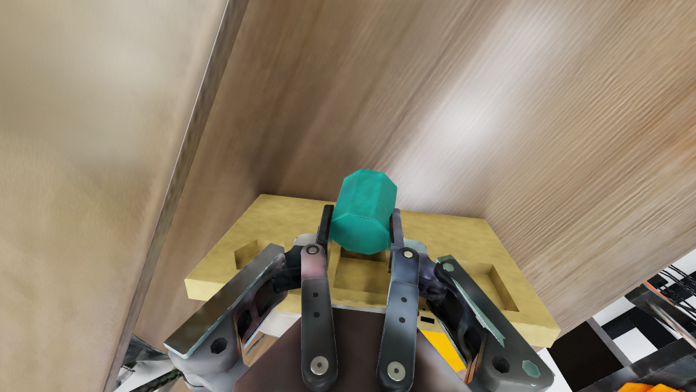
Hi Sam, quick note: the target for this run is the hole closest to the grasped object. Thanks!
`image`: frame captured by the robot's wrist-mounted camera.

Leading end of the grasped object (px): (363, 228)
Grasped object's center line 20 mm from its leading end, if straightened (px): (365, 203)

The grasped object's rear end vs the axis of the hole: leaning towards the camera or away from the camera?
Towards

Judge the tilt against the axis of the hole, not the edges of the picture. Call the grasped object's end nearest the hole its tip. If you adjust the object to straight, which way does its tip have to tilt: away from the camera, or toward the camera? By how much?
Toward the camera, 20 degrees
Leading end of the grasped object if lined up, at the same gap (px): (369, 243)

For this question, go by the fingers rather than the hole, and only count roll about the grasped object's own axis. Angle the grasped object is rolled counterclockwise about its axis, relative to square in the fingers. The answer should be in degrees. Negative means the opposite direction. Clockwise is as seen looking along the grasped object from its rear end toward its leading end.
-8

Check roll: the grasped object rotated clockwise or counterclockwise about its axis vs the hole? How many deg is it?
5° clockwise

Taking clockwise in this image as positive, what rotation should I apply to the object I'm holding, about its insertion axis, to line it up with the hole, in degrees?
-5°
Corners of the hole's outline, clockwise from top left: (341, 245), (393, 252), (396, 296), (332, 287)
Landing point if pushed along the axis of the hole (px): (360, 252)

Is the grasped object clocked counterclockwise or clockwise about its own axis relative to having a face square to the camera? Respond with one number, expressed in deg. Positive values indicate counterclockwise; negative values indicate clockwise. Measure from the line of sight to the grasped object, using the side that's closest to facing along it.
-4

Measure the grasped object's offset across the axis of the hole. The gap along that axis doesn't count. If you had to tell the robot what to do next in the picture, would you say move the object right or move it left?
I'd say move it right.

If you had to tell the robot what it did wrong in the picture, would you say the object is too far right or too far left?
I'd say it's too far left.
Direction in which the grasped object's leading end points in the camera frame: [-0.04, 0.69, 0.72]
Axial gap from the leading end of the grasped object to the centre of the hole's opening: 20 mm
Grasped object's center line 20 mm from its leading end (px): (365, 210)
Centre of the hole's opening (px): (365, 268)

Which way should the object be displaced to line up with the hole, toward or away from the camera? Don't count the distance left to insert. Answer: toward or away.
toward

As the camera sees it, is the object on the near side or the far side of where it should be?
the far side
